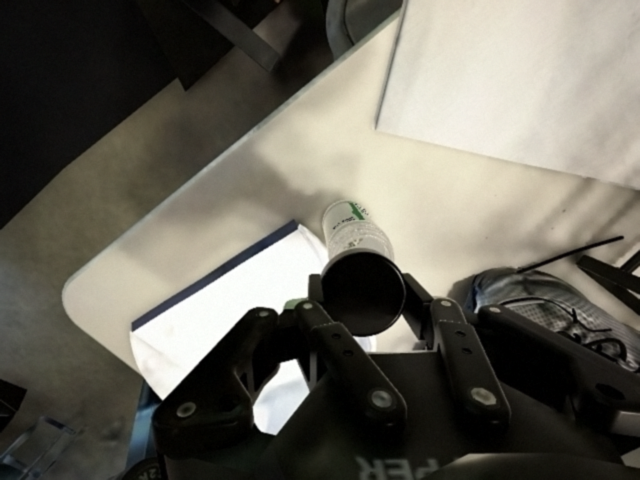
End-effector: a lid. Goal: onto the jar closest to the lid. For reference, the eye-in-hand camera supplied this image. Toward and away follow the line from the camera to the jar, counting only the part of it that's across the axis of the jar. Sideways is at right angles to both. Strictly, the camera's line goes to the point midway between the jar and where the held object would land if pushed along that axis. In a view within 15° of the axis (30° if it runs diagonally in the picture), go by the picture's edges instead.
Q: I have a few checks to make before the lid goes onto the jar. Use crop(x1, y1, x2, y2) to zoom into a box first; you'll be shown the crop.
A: crop(260, 210, 420, 370)
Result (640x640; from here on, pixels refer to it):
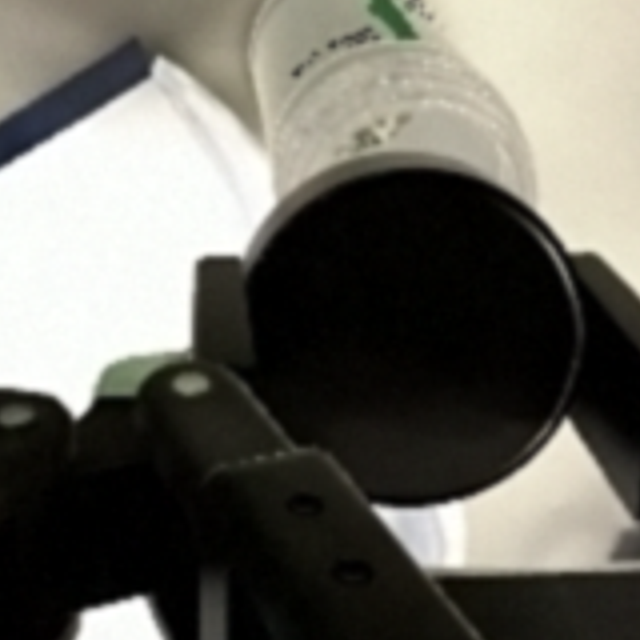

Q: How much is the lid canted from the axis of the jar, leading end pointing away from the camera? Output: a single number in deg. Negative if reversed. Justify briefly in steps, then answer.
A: If it were straight, the lid would be seen about 32° from end-on
It's seen about 21° from end-on
Its back end leans 32 - 21 = 11° closer to the camera, so its leading end points farther from the camera
Answer: 11

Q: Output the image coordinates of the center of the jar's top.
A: x=417, y=213

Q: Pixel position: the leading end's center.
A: x=398, y=313

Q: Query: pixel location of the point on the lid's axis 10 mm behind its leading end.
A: x=409, y=336

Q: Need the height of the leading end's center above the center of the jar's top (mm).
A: 28.2 mm

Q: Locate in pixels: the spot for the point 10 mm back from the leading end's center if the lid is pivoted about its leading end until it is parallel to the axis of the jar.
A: x=410, y=349

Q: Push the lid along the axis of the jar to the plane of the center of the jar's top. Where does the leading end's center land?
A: x=369, y=231
